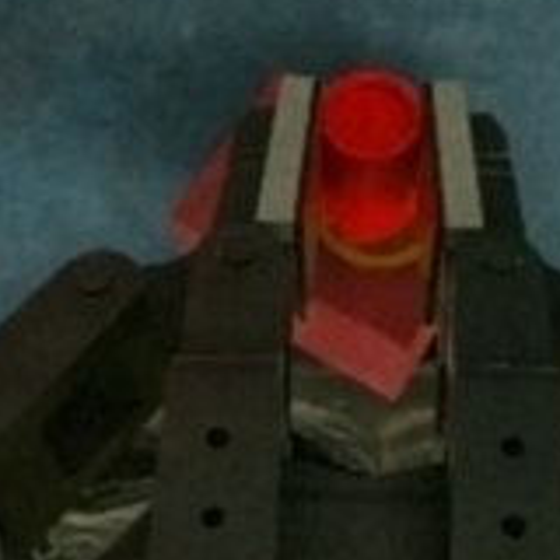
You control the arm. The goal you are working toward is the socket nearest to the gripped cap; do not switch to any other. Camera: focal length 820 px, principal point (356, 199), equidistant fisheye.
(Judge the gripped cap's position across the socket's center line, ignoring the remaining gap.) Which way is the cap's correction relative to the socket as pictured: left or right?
Right
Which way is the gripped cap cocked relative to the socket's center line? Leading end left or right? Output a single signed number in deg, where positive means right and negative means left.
+1
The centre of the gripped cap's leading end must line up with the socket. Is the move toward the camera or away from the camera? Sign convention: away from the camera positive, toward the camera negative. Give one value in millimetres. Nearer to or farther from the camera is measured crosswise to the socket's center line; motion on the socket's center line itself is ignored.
+2.9
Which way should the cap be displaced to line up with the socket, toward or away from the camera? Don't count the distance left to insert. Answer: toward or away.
away
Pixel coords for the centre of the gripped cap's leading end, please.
(367, 202)
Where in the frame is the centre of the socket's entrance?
(379, 205)
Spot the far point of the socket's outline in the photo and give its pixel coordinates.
(382, 158)
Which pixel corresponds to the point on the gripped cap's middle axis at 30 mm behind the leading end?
(371, 116)
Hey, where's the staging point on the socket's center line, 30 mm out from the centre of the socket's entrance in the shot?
(386, 125)
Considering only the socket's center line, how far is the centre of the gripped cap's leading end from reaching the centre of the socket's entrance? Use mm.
6.6 mm
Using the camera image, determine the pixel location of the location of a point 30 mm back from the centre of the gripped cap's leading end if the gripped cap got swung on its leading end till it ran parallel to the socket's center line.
(373, 117)
